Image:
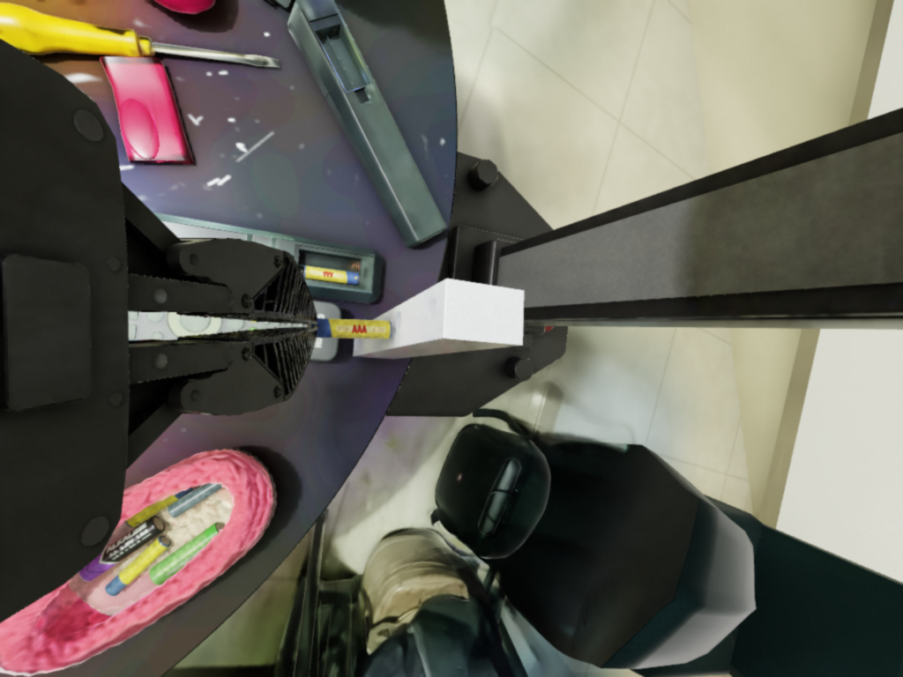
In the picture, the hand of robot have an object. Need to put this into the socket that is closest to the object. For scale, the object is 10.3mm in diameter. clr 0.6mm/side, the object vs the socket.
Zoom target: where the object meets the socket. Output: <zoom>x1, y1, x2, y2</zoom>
<zoom>320, 290, 420, 390</zoom>
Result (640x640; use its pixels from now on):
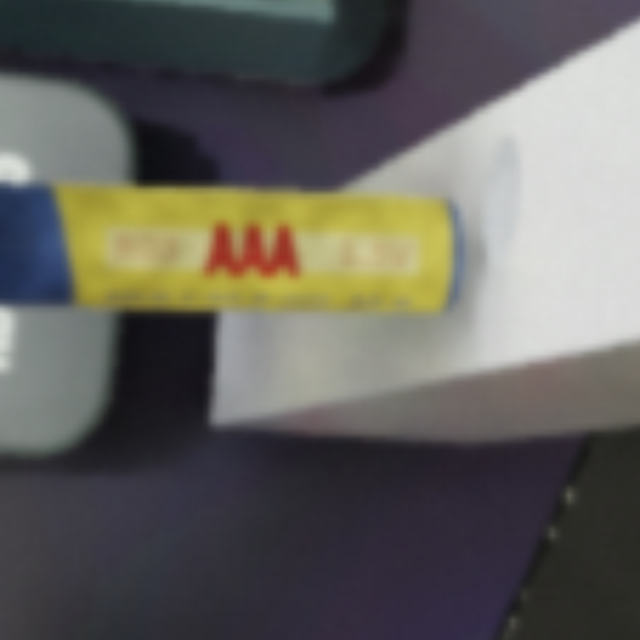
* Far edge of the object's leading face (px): (439, 253)
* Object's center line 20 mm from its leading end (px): (223, 249)
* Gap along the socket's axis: 0.002 m
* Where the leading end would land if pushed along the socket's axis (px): (475, 257)
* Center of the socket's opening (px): (502, 201)
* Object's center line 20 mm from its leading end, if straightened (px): (224, 234)
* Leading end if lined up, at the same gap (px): (478, 199)
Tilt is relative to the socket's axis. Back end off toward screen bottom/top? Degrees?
Toward screen bottom, 4°
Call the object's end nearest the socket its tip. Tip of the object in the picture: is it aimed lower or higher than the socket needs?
higher
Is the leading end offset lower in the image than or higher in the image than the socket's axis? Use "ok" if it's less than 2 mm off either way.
Lower
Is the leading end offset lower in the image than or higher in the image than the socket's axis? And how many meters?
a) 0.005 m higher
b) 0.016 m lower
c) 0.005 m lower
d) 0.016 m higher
c
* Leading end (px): (452, 255)
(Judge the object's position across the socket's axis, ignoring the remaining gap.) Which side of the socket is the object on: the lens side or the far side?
the far side
